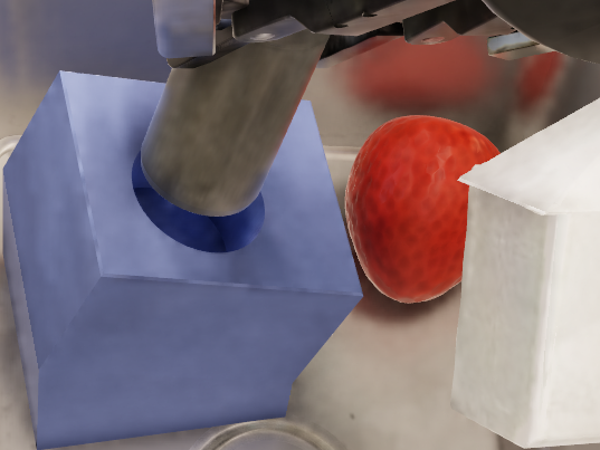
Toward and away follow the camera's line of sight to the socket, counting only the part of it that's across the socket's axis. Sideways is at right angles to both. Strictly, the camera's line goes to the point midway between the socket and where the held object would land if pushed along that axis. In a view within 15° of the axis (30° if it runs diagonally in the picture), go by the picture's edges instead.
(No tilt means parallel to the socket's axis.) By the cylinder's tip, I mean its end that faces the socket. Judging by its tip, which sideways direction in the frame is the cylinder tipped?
Right
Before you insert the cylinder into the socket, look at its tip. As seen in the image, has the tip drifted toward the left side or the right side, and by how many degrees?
The right side, 9 degrees
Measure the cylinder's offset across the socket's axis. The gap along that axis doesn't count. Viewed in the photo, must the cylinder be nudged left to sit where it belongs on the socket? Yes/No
No
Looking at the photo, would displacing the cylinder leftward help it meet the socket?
No
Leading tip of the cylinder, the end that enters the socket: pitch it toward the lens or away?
Away
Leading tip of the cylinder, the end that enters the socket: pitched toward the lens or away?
Toward the lens
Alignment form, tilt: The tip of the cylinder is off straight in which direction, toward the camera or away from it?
The tip is off straight by 6° toward the camera.
